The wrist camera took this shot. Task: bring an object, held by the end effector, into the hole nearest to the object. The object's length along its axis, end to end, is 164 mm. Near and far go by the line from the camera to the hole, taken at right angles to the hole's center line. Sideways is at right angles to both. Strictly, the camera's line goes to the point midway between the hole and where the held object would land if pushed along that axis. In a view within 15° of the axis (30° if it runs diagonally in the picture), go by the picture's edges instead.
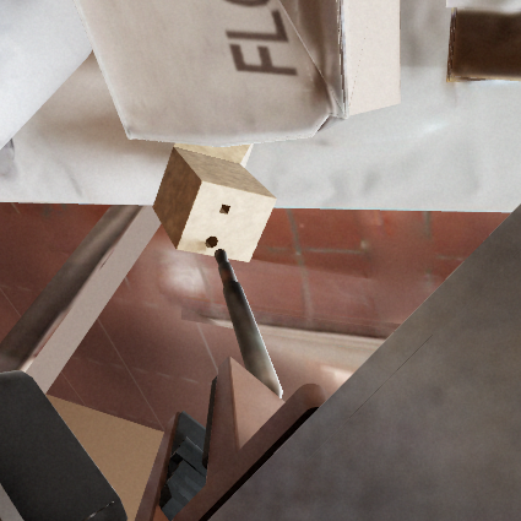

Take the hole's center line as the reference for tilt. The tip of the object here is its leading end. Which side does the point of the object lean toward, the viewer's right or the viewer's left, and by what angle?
The viewer's right, 6°

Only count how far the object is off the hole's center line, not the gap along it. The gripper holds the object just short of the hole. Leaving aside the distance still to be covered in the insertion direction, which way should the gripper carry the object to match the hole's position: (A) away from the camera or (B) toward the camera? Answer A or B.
B

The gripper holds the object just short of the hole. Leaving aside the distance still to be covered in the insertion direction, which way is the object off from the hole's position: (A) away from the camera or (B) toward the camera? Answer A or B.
A

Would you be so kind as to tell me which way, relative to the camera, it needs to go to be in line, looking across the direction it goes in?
Toward the camera

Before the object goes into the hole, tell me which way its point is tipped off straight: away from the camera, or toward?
Away

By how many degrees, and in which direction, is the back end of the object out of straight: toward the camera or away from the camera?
17°, toward the camera
